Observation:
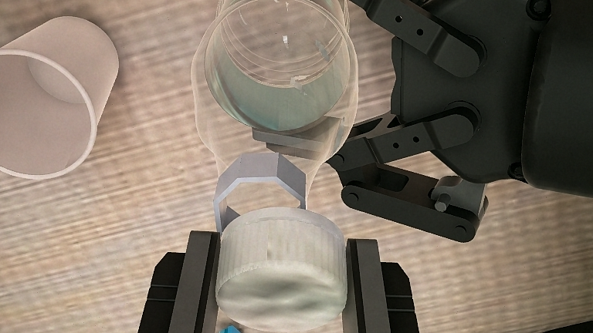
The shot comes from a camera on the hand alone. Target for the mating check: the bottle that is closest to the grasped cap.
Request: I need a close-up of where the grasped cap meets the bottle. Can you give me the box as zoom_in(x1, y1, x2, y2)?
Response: zoom_in(150, 53, 430, 333)
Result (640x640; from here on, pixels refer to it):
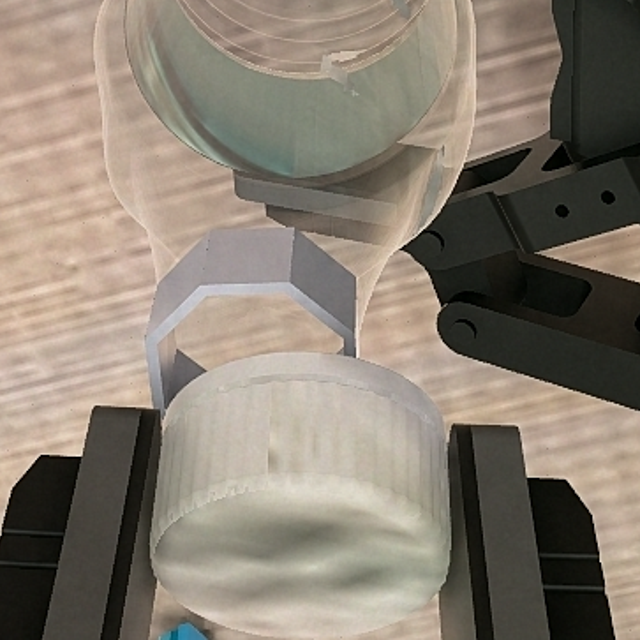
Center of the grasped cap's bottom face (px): x=304, y=437
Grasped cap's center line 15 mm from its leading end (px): x=300, y=556
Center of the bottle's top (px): x=253, y=374
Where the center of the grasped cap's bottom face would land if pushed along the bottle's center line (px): x=307, y=379
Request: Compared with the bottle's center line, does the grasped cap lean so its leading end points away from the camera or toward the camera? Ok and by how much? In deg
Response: Toward, 19°
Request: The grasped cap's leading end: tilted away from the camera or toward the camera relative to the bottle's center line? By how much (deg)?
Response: Toward, 19°
